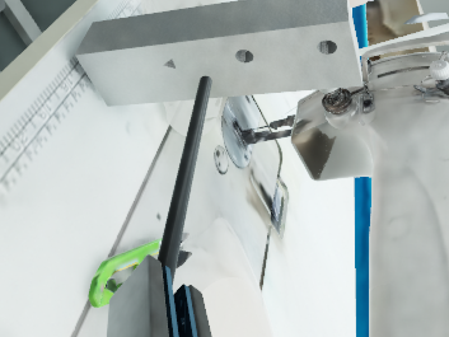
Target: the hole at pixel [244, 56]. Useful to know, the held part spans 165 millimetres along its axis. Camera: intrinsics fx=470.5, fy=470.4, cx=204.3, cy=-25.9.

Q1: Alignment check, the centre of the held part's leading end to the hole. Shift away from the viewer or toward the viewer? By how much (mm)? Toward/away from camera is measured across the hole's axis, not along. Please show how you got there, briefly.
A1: Leading end at (205, 80), hole at (244, 56)
Gap along the axis ≈ 22.3 mm
Pushed straight in, it lands at (212, 52)
Its miss has a component of 3.1 px away from the viewer
Scale that way ≈ 1.2 px/mm
Offset = 3.1 / 1.2 = 2.6 mm
Answer: 2.6 mm toward
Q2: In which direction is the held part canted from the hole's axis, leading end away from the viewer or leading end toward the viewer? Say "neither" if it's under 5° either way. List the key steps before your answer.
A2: If it were straight, the held part would be seen about 49° from end-on
It's seen about 36° from end-on
Its back end leans 49 - 36 = 13° toward the viewer, so its leading end points away from the viewer
Answer: Away
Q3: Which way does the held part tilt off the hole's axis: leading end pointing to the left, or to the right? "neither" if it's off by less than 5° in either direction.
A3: neither
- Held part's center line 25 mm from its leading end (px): (199, 109)
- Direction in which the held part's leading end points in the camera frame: [0.13, -0.38, 0.92]
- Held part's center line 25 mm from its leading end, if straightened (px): (197, 117)
